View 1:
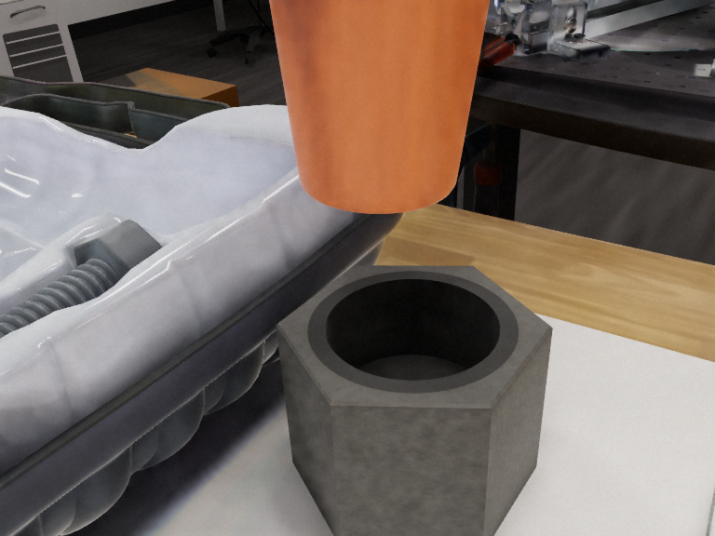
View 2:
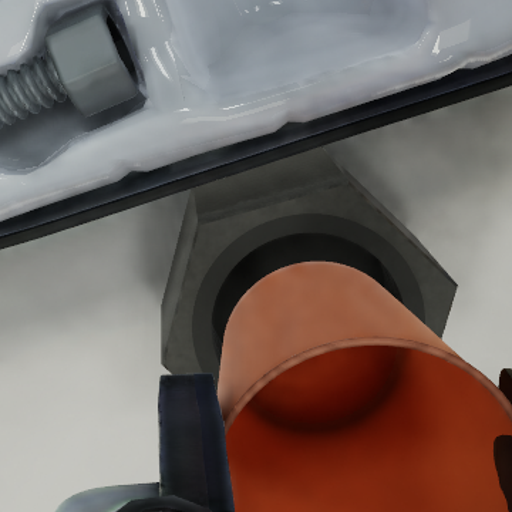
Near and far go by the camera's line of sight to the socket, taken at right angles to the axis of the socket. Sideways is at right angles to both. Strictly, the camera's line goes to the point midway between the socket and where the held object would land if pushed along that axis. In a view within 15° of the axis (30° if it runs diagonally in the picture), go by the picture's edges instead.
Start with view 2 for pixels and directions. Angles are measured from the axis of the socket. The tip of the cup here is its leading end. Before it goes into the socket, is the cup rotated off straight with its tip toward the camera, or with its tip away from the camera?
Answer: It's rotated with its tip toward the camera.
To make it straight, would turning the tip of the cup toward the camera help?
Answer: No
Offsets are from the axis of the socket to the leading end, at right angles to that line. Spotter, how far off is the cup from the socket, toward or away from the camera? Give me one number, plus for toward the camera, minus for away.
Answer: +7 mm
